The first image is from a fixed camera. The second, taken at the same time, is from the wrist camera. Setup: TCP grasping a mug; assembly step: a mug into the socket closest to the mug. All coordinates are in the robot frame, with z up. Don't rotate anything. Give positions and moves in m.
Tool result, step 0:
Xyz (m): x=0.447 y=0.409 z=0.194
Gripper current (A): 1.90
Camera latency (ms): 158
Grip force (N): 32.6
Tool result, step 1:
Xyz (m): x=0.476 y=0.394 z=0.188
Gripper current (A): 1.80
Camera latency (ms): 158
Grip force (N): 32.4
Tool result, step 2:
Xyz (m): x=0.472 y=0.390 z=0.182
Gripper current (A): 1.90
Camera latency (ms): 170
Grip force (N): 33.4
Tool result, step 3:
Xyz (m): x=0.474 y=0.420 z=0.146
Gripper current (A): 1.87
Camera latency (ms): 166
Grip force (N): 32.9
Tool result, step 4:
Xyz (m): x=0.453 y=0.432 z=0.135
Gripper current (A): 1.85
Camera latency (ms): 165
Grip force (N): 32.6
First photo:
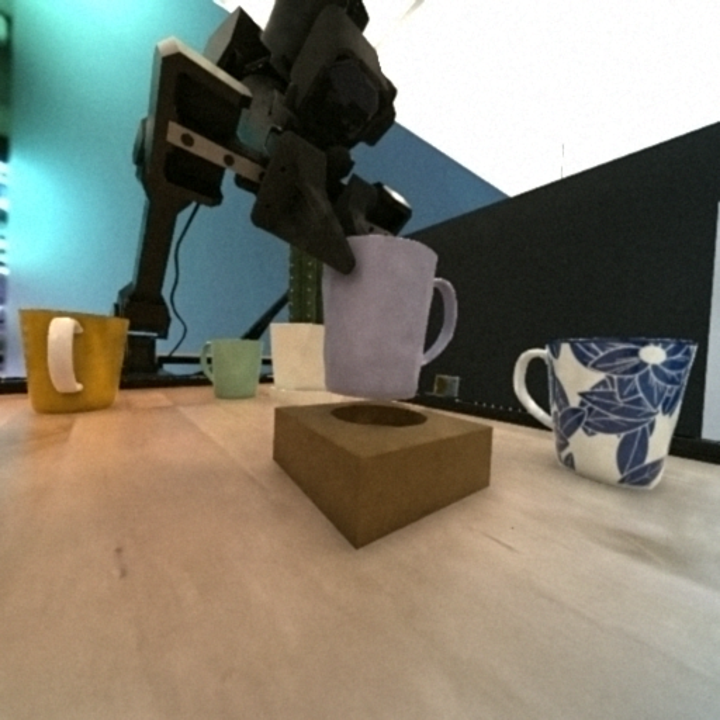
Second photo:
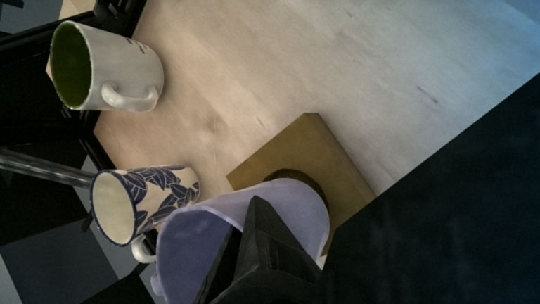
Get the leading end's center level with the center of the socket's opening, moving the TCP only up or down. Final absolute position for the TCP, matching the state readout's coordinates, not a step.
x=0.453 y=0.432 z=0.118

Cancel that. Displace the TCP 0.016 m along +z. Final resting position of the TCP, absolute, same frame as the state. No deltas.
x=0.453 y=0.432 z=0.151

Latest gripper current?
1.85 A

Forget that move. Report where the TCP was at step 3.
x=0.474 y=0.420 z=0.146
